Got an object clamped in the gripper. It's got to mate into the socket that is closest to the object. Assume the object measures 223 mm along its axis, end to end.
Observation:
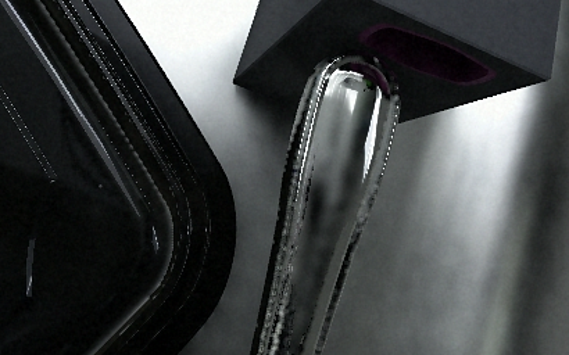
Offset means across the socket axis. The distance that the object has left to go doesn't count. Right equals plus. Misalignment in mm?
-12.2 mm
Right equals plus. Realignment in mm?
12.2 mm
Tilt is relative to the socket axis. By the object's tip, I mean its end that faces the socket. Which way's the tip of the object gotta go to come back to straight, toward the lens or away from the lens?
Away
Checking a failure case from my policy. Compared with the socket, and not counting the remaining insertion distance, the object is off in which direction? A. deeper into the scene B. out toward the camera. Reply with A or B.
A
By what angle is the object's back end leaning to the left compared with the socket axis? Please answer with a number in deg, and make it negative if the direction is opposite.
1
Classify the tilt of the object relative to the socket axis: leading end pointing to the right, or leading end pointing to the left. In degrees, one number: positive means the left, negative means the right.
-1
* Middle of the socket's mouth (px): [426, 56]
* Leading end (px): [364, 54]
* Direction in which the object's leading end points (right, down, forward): [0.27, -0.93, 0.25]
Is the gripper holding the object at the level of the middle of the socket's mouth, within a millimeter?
Yes
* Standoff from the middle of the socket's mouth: 0.3 mm
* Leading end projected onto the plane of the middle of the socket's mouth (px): [364, 53]
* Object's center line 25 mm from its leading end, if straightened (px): [335, 169]
